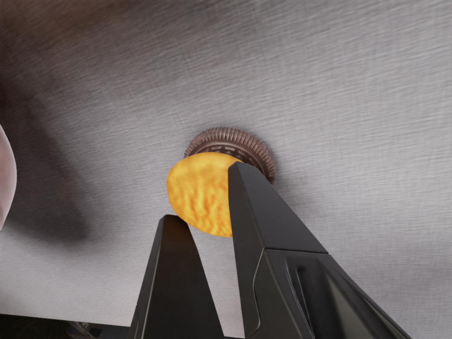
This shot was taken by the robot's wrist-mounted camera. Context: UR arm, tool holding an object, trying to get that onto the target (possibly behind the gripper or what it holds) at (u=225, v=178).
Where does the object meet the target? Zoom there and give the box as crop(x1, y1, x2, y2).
crop(120, 80, 300, 260)
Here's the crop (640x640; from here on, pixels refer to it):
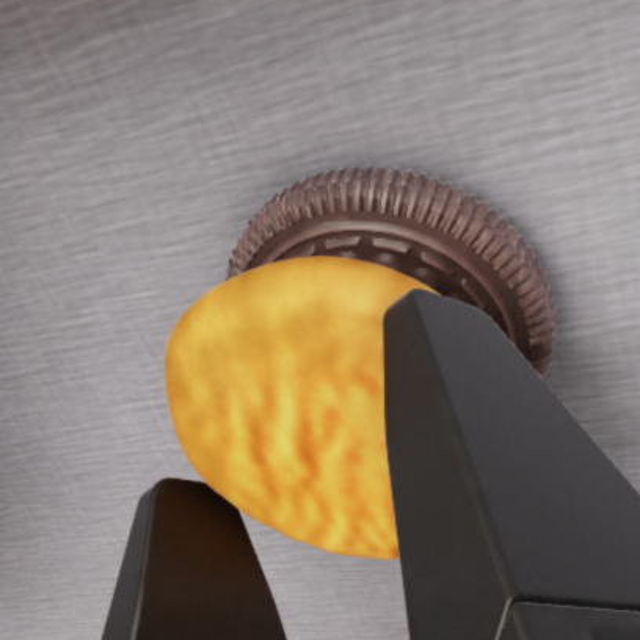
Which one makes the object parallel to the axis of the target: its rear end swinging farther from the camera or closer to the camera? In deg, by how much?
0 deg
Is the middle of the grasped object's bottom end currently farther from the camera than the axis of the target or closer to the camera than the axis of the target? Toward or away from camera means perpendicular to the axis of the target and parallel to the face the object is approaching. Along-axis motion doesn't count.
closer
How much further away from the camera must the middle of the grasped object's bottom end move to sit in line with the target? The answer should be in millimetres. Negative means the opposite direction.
5.1
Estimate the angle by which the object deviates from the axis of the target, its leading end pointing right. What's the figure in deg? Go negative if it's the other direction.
1
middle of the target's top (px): [374, 350]
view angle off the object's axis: 47 deg
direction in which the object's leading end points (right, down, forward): [0.26, -0.62, 0.74]
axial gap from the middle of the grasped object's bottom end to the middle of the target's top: 15.1 mm
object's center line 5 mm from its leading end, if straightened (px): [344, 435]
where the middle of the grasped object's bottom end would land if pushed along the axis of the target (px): [385, 322]
